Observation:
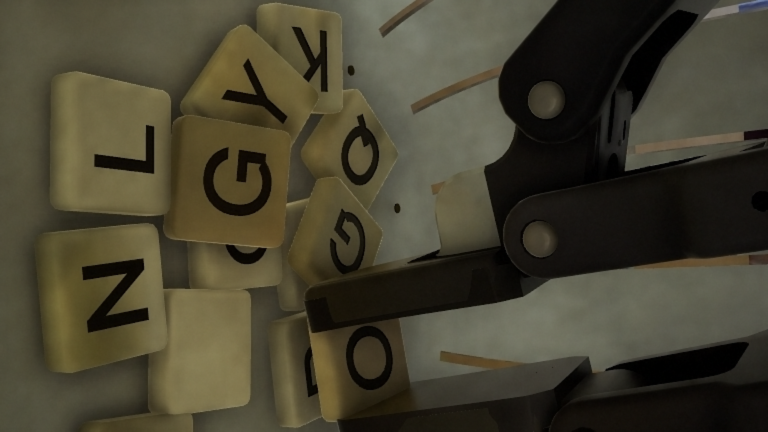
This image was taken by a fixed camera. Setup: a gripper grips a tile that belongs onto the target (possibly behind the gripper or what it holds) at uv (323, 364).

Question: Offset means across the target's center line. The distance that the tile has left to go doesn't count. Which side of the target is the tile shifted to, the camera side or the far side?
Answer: The camera side, 3 mm.

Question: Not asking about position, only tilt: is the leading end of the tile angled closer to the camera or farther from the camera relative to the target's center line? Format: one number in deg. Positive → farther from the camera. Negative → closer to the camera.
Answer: 10.6

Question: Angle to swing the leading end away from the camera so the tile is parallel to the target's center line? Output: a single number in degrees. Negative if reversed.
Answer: -10.6

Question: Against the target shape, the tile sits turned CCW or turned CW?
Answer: CW

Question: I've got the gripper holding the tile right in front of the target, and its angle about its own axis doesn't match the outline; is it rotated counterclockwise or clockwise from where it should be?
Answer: It's rotated 4.3° clockwise from where it should be.

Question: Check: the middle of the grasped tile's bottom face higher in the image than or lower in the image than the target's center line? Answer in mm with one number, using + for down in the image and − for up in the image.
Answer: -1

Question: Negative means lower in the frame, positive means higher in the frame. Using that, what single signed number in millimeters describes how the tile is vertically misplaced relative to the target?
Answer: +1 mm

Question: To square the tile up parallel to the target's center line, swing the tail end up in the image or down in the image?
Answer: Down

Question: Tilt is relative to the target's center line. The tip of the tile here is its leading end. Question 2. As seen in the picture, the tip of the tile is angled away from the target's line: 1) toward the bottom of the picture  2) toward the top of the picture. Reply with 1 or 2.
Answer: 1

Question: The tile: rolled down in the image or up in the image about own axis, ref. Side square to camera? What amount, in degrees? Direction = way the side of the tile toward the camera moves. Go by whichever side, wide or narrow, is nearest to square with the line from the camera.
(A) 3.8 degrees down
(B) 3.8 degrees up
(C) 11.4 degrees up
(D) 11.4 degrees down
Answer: A
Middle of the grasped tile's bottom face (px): [351, 358]
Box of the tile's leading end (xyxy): [303, 299, 396, 423]
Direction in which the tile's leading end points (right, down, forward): [-0.73, 0.19, 0.66]
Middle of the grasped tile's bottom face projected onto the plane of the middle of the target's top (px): [314, 357]
